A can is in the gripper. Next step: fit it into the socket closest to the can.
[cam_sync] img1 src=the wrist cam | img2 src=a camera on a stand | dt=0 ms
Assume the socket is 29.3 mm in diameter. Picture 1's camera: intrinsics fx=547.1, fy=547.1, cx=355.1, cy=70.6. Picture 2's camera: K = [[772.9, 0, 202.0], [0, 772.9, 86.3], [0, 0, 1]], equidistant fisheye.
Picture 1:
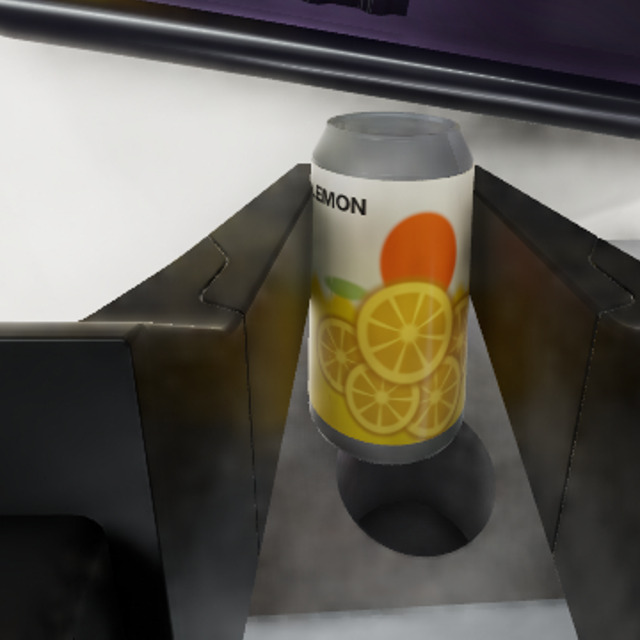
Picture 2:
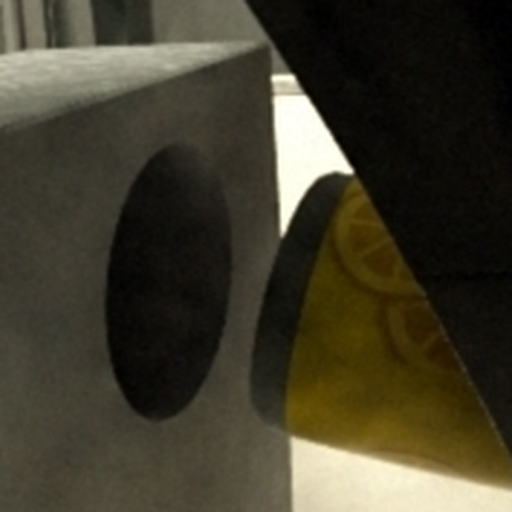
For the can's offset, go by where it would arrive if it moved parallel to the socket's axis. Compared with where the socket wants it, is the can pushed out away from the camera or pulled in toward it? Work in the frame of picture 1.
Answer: Pushed out
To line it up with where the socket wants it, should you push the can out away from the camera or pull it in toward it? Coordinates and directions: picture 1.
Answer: Pull in
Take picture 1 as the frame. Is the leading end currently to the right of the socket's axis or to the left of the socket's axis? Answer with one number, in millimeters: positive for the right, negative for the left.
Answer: -5.7
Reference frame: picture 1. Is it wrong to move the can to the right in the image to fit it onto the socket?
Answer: No
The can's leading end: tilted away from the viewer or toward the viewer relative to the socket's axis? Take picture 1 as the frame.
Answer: Toward
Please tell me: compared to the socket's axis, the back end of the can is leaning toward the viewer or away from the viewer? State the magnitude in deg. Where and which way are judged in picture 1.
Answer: Away, 10.0 degrees
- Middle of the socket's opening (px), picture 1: (414, 467)
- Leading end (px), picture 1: (385, 406)
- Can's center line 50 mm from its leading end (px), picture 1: (392, 137)
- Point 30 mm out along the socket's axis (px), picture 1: (421, 329)
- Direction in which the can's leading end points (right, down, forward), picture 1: [-0.02, 1.00, 0.09]
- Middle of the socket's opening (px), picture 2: (178, 282)
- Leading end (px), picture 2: (297, 298)
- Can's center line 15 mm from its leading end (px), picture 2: (436, 332)
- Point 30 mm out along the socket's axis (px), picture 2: (474, 305)
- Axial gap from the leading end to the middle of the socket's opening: 11.1 mm
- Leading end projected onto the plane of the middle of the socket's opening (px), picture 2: (201, 289)
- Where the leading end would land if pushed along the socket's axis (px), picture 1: (384, 453)
